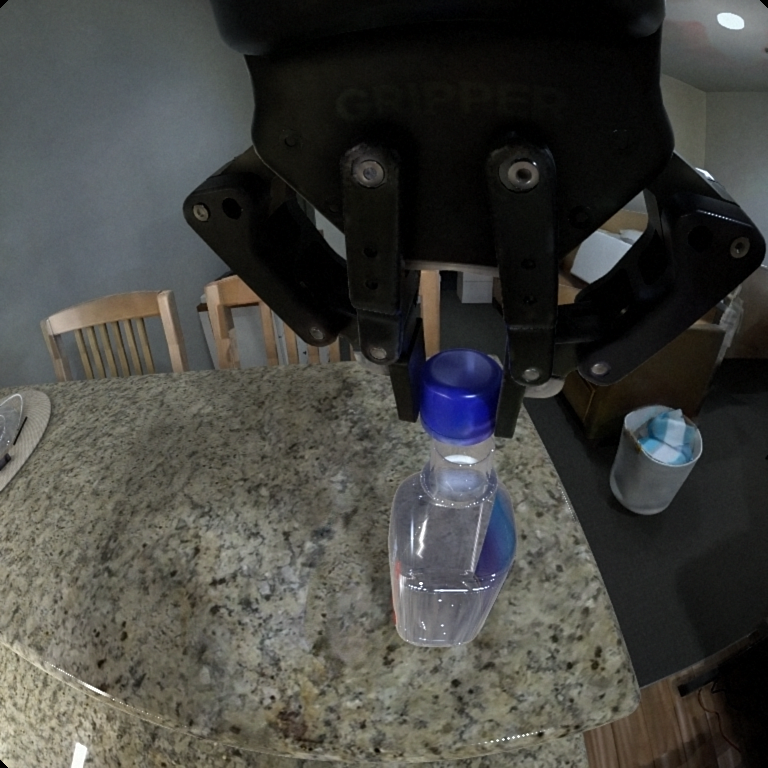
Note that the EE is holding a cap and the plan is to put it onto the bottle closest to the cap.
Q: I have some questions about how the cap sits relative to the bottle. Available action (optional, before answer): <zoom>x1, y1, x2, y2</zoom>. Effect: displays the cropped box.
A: <zoom>370, 340, 520, 490</zoom>
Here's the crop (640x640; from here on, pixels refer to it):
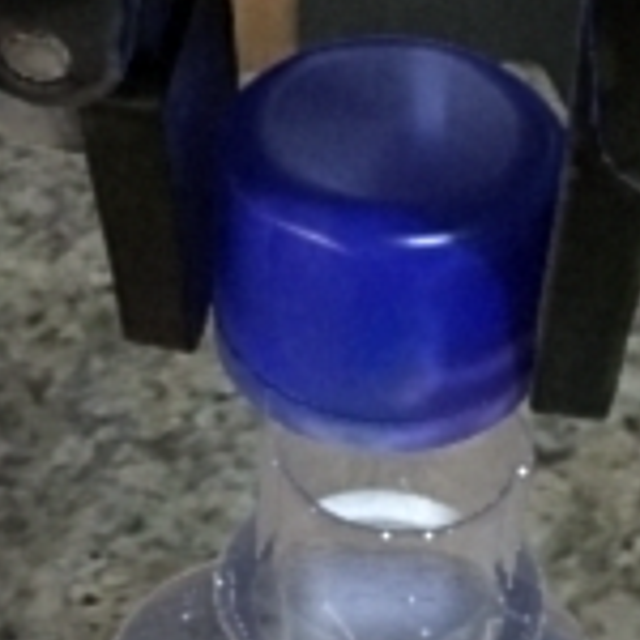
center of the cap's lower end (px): (381,329)
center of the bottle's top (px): (398,444)
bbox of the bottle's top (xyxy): [262, 356, 534, 543]
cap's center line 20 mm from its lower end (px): (394,156)
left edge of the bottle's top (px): (261,429)
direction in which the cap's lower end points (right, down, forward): [0.08, 0.77, 0.63]
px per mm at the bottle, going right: 10.9
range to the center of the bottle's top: 14.5 cm
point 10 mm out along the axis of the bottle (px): (408,359)
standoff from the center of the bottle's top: 8 mm
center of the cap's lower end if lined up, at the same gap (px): (406,378)
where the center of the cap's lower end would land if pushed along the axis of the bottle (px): (375,394)
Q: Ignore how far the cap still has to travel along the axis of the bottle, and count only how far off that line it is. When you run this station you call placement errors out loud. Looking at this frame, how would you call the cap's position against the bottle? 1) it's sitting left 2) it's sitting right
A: 1
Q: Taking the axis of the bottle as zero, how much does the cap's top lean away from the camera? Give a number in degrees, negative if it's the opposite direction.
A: -6
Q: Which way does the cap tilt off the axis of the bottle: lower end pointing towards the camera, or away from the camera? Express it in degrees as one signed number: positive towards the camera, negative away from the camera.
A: -6
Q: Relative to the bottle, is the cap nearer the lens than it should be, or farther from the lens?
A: Farther
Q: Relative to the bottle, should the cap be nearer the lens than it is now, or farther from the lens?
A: Nearer
